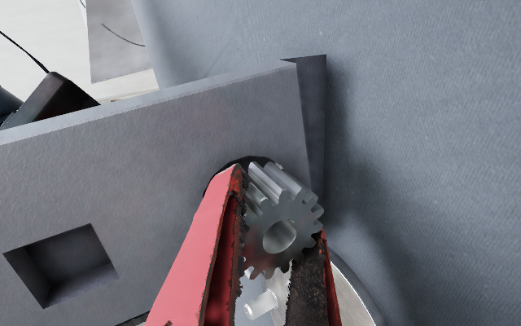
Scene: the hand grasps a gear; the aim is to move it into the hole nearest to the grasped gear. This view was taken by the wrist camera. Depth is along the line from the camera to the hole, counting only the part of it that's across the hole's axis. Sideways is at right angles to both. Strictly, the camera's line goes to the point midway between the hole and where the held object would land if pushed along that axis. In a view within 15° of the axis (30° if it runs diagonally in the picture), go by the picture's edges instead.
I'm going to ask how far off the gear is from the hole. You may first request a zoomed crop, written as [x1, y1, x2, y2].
[140, 110, 330, 300]
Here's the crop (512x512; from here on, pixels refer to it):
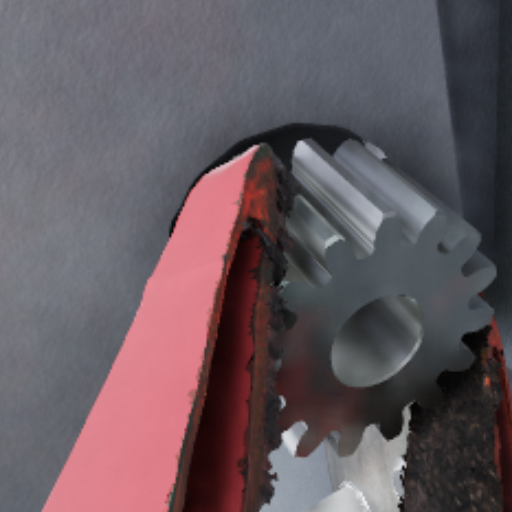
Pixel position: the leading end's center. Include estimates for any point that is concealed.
(301, 252)
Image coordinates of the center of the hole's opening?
(292, 241)
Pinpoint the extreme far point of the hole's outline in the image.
(348, 320)
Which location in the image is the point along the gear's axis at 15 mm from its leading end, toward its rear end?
(344, 302)
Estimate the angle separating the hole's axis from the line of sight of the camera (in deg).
35
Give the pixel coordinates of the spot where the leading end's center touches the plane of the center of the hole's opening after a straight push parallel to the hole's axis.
(293, 241)
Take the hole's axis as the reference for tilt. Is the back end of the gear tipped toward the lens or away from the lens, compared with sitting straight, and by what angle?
Away from the lens, 6°
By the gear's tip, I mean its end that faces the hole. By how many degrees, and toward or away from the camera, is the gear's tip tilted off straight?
6 degrees, toward the camera.
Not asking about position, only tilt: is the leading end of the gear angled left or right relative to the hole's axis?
left
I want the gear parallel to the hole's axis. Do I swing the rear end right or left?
left
